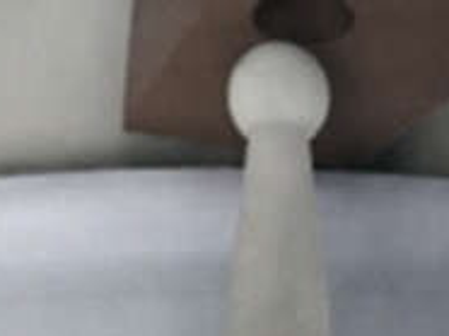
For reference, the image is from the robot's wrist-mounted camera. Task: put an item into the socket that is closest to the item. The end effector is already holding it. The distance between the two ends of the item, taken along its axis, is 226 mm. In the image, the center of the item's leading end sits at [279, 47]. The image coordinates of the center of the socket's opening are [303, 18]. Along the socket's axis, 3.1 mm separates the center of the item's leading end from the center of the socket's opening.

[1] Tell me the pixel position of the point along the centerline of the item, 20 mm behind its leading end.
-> [278, 153]
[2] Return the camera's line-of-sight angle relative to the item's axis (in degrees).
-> 56.0
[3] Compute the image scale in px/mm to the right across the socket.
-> 6.6
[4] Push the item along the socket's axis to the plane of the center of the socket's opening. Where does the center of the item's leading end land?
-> [279, 32]
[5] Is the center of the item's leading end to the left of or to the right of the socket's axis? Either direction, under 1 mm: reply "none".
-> Left
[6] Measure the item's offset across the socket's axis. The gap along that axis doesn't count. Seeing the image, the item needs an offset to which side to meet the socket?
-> The right
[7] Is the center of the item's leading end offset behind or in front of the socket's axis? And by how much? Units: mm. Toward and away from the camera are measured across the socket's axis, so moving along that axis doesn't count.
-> 4 mm behind
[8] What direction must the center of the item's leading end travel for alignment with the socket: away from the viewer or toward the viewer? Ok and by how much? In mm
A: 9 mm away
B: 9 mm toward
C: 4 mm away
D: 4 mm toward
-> D
